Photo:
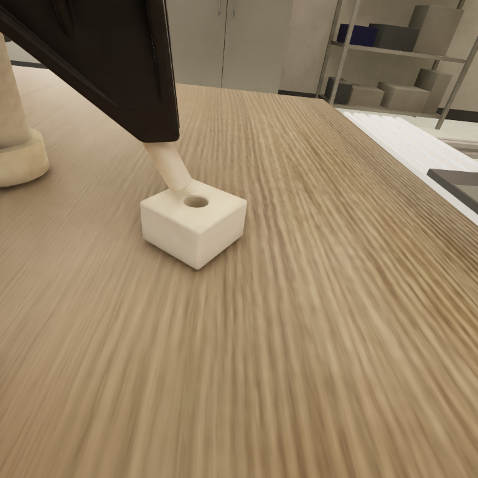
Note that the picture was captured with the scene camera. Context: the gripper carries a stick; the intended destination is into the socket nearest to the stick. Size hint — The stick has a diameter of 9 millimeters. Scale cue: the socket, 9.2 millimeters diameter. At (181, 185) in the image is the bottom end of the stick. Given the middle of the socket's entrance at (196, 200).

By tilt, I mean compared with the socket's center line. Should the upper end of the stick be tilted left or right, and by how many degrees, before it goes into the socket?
Right, 28 degrees

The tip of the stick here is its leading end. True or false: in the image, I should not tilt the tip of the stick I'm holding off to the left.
False

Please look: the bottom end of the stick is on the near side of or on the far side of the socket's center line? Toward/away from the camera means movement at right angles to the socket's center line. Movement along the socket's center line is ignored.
Far side

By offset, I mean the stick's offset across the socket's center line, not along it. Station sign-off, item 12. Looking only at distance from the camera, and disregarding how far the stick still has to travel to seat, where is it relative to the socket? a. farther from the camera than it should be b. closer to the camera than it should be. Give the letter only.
a
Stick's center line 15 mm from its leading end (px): (160, 148)
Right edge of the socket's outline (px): (208, 200)
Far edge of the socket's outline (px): (195, 194)
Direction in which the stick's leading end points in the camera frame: [0.37, 0.73, 0.58]
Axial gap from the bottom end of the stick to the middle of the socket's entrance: 5 mm
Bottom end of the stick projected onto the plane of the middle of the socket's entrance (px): (181, 196)
